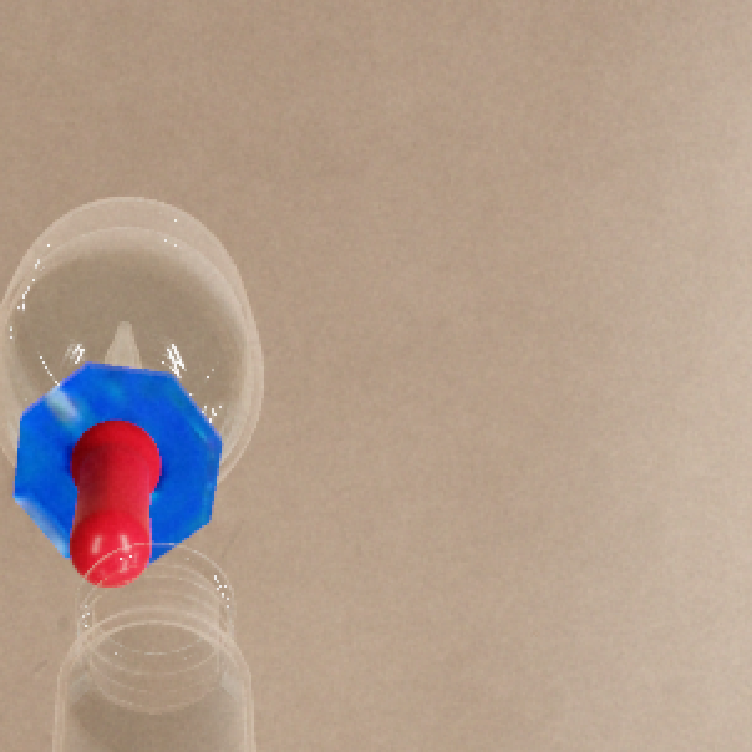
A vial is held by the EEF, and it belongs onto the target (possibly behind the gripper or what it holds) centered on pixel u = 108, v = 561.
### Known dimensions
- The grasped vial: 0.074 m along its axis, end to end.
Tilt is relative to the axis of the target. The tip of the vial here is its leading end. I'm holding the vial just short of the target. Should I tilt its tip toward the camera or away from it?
Away from the camera.

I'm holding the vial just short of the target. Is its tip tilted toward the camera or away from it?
Toward the camera.

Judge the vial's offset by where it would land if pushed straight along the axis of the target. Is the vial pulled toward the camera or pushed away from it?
pushed

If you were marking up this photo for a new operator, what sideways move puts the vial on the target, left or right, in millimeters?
Left, 7 mm

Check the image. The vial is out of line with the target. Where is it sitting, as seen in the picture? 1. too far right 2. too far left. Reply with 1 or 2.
1

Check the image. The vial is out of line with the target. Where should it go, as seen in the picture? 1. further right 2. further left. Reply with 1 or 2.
2
